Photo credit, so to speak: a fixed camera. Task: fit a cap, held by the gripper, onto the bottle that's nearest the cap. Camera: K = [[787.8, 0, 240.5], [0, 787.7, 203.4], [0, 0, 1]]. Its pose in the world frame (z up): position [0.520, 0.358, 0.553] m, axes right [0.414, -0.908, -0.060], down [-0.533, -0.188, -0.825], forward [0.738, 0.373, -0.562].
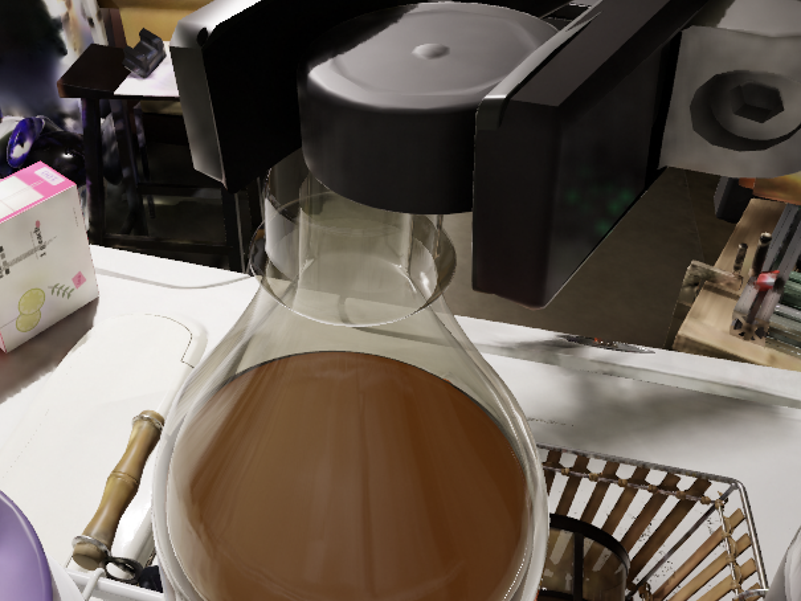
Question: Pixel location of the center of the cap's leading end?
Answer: [431, 140]

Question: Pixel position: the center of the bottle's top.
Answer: [352, 178]

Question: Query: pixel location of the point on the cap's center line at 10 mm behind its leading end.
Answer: [431, 63]

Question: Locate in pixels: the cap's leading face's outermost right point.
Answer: [568, 137]

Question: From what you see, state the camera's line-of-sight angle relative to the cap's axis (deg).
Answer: 59.0°

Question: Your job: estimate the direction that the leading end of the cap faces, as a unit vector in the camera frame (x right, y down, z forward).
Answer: [0.14, 0.82, 0.56]

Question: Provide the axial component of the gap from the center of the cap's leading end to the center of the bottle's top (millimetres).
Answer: 10 mm

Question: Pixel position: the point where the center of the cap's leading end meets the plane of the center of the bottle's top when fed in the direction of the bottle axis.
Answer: [424, 212]

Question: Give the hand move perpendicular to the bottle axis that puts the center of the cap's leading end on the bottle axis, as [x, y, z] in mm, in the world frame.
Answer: [4.7, 10.9, 0.0]

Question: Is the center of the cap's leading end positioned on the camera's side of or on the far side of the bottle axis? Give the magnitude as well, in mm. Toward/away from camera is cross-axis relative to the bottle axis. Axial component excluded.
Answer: Camera's side, 7 mm

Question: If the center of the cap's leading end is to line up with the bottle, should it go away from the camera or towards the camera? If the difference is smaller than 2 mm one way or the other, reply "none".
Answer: Away

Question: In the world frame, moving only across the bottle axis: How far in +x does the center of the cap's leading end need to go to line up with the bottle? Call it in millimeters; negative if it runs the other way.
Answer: 5

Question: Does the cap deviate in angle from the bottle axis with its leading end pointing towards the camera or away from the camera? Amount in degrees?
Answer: Away, 1.2°

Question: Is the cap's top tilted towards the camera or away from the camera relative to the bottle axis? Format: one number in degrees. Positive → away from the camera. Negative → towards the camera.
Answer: -1.2

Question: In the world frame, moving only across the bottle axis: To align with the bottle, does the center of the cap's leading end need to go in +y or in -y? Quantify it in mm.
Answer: +y, 11 mm
